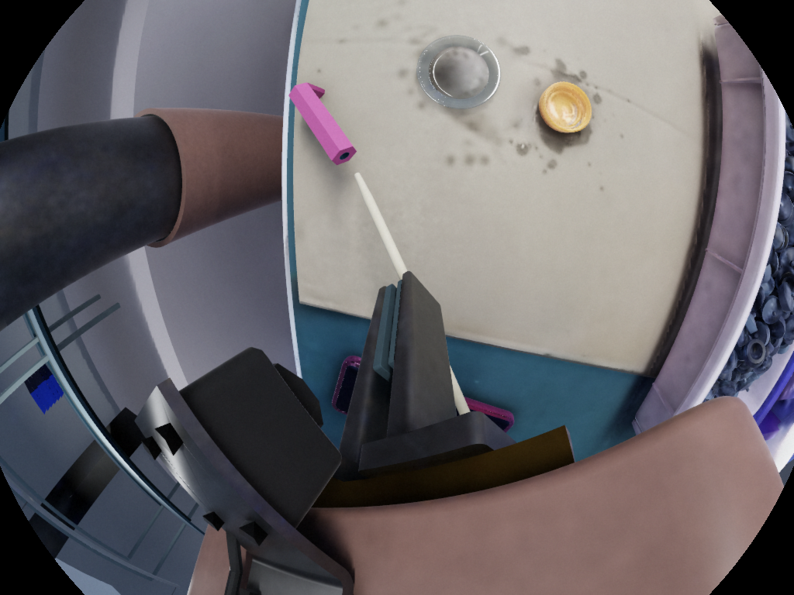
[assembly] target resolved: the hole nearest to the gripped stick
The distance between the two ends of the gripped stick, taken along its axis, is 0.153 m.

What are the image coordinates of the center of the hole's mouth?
(344, 155)
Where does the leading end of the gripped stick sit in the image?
(356, 174)
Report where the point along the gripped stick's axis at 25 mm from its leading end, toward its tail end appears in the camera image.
(373, 209)
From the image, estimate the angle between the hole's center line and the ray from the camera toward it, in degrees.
61 deg
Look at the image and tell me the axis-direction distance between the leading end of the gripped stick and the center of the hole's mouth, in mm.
14.5 mm
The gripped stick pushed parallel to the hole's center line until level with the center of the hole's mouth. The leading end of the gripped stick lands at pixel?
(343, 154)
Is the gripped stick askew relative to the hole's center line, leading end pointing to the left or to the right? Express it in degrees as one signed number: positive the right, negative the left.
6
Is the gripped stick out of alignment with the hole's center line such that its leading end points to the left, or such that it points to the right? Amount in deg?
right, 6 deg
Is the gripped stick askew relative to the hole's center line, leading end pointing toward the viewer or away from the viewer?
away
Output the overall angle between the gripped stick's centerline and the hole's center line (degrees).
17 deg
